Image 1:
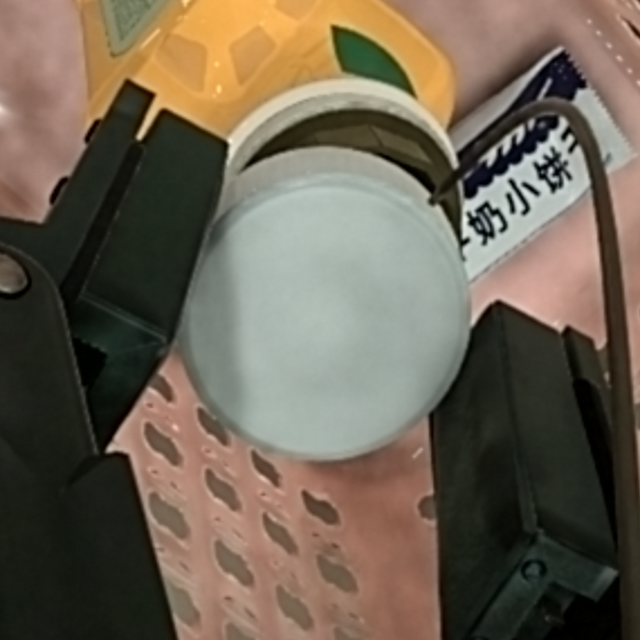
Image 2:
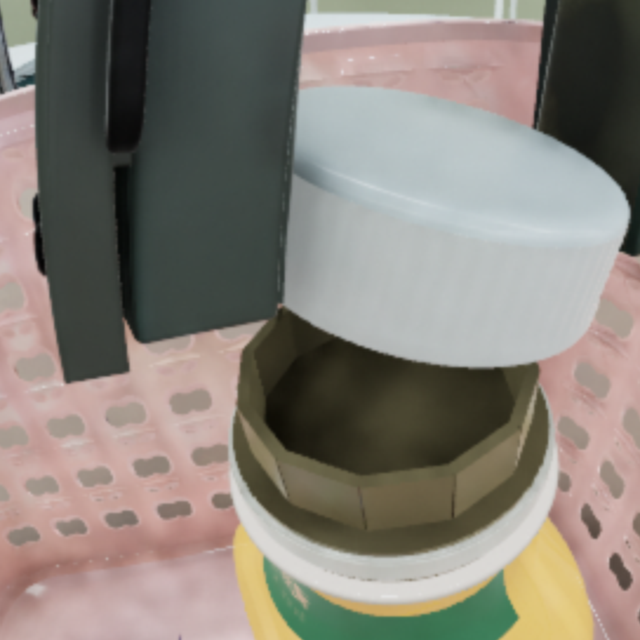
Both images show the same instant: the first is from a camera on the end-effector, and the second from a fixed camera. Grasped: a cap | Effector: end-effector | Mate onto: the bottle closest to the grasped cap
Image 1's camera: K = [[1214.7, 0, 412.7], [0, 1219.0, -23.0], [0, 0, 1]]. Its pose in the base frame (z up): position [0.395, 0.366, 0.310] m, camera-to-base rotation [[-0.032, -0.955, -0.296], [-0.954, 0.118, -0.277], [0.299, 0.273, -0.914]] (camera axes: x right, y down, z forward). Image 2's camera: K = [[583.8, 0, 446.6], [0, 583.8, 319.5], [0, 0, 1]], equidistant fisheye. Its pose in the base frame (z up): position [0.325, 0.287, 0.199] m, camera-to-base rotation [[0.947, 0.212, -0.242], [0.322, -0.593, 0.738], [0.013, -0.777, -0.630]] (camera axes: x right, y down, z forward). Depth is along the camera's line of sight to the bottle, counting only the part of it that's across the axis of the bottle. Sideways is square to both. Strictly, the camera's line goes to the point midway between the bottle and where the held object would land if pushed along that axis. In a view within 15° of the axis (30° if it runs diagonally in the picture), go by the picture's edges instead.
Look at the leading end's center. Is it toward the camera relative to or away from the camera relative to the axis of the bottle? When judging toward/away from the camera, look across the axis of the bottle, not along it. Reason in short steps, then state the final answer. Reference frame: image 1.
Image 1: leading end at (321, 286), bottle at (358, 251)
Image 2: leading end at (420, 250), bottle at (385, 360)
Let g be the gap along the axis, d the offset away from image 1's camera, and s the offset to the right in image 1
s ≈ -6.8 mm
In image 1 it looks 1.7 mm out along the axis: 0.54 g + 0.84 d + 0.03 s = 1.7
In image 2 it looks 11.4 mm out along the axis: 0.73 g + 0.07 d - 0.68 s = 11.4
Solving: g = 9.7 mm, d = -3.9 mm
=> toward
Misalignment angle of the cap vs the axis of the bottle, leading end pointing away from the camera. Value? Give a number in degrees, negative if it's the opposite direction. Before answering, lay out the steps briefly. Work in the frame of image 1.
If it were straight, the cap would be seen about 33° from end-on
It's seen about 20° from end-on
Its back end leans 33 - 20 = 13° toward the camera, so its leading end points away from the camera
=> 13
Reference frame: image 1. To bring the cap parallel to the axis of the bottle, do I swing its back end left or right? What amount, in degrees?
right, 5 degrees
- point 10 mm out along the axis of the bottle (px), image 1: (376, 285)
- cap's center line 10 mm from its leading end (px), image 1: (325, 313)
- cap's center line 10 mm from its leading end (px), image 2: (444, 164)
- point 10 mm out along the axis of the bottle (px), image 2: (379, 285)
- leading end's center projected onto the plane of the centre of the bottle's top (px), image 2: (421, 320)
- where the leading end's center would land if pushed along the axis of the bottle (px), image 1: (305, 252)
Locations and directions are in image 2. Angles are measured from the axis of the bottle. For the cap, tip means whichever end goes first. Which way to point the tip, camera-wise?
Away from the camera.
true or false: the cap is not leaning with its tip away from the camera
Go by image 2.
true
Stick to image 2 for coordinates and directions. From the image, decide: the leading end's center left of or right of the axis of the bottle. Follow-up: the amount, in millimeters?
right, 4.3 mm
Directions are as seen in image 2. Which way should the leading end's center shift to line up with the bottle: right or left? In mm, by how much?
left, 4.3 mm
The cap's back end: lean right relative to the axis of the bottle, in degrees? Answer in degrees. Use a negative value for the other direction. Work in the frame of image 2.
14
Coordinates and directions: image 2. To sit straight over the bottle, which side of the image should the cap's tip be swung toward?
Right
